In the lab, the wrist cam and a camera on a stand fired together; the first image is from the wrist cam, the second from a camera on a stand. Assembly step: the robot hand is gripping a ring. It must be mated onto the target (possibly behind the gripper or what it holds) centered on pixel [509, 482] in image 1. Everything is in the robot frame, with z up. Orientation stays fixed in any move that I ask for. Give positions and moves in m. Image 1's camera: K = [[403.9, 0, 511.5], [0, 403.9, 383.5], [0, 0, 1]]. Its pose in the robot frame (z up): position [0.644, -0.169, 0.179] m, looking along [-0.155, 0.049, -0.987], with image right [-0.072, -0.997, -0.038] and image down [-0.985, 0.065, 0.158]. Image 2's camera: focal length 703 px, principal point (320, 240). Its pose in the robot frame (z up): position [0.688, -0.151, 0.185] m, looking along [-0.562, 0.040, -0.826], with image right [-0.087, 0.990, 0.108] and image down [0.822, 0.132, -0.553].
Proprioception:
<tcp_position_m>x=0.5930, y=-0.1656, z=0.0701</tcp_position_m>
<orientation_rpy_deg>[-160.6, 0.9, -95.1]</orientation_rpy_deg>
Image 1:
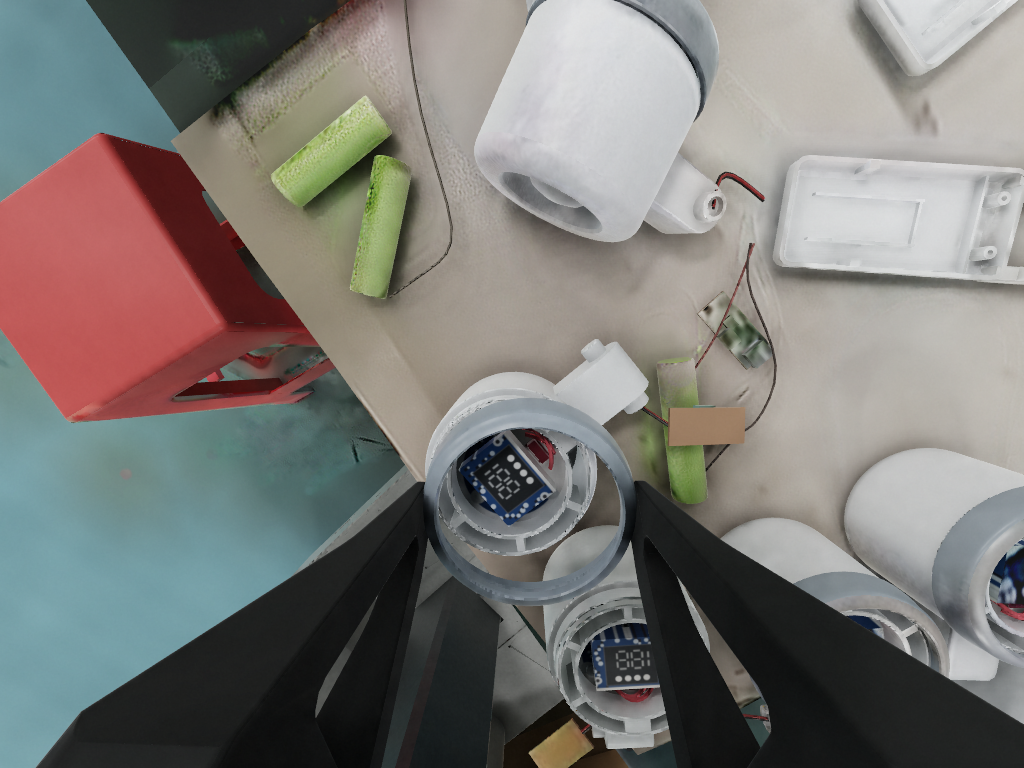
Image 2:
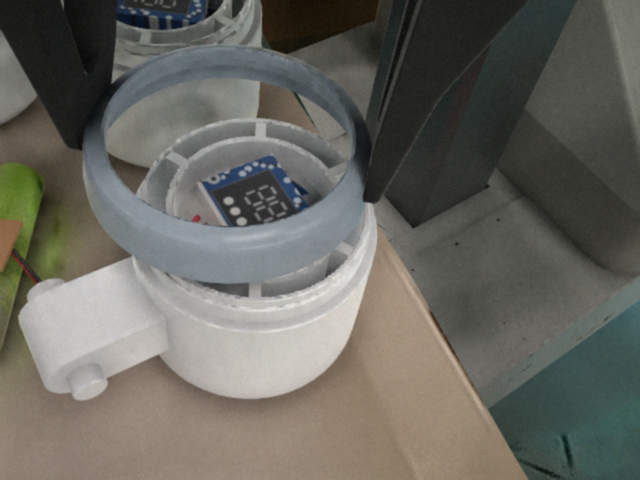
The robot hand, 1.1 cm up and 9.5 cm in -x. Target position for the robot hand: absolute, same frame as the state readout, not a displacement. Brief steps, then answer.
Now at x=0.5930, y=-0.1656, z=0.0701
Move by x=-0.0950, y=0.0000, z=0.0110
x: 0.5930 - 0.0950 = 0.4980
y: -0.1656 + 0.0000 = -0.1656
z: 0.0701 + 0.0110 = 0.0811
=> x=0.4980, y=-0.1656, z=0.0811
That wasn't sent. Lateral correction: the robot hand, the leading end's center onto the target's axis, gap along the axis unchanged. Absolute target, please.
x=0.5938, y=-0.1595, z=0.0701
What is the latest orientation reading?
[-160.6, 0.9, -95.1]
